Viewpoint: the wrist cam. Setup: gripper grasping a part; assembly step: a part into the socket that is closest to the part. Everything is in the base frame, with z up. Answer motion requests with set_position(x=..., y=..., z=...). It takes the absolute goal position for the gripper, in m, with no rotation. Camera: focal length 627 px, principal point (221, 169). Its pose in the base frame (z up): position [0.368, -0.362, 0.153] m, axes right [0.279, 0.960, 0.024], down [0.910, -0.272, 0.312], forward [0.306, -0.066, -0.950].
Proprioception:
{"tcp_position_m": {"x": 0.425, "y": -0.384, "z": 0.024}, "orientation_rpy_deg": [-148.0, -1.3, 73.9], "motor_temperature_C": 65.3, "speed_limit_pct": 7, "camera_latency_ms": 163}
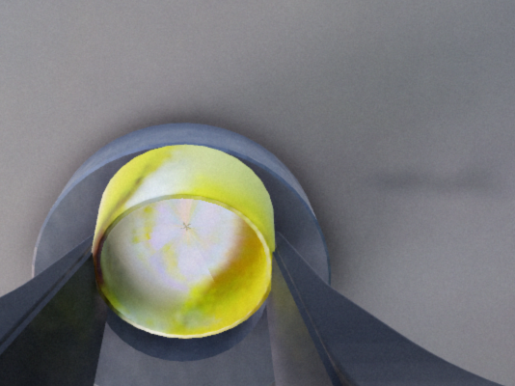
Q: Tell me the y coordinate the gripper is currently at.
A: -0.384 m
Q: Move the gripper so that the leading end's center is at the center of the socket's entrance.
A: set_position(x=0.443, y=-0.391, z=0.019)
